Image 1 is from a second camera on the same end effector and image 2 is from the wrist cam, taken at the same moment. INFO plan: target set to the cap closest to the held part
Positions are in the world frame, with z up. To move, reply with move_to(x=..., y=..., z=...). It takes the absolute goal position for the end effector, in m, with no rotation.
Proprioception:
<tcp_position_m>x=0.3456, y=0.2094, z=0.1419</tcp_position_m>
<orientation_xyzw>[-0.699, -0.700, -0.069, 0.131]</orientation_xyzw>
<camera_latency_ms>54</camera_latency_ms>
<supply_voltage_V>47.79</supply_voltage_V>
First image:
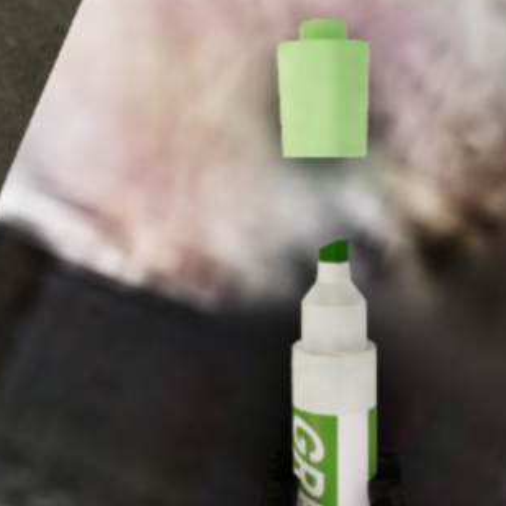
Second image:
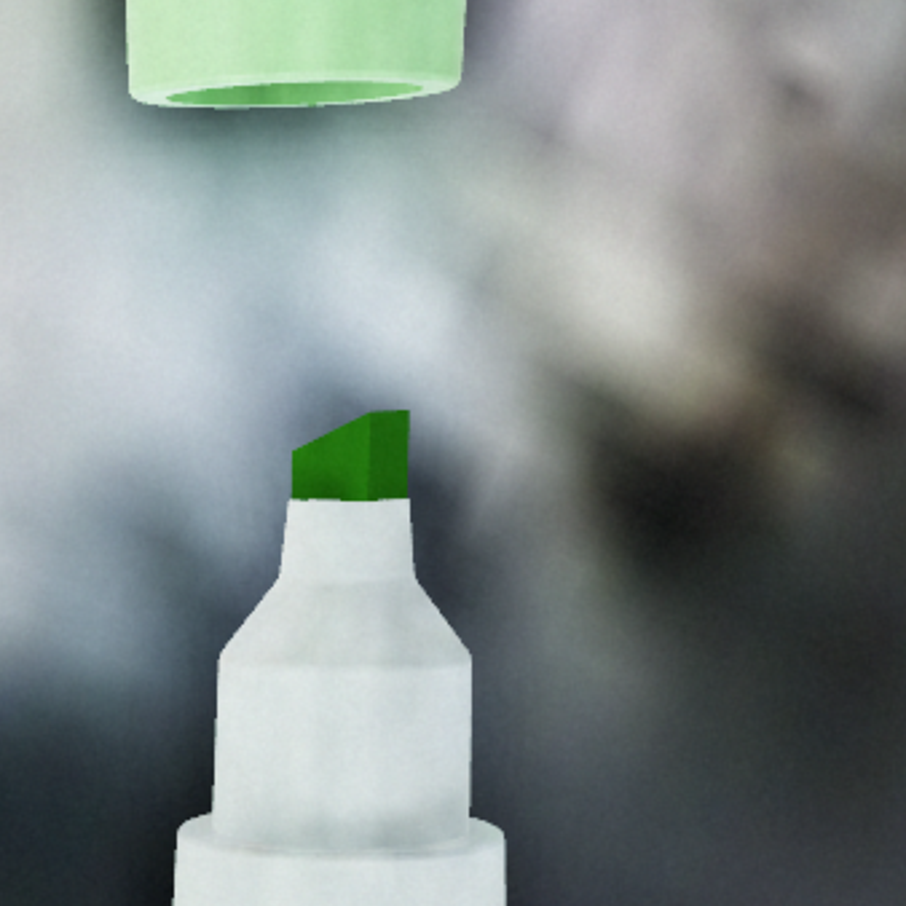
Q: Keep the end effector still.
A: move_to(x=0.3456, y=0.2094, z=0.1419)

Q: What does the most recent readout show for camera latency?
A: 54 ms
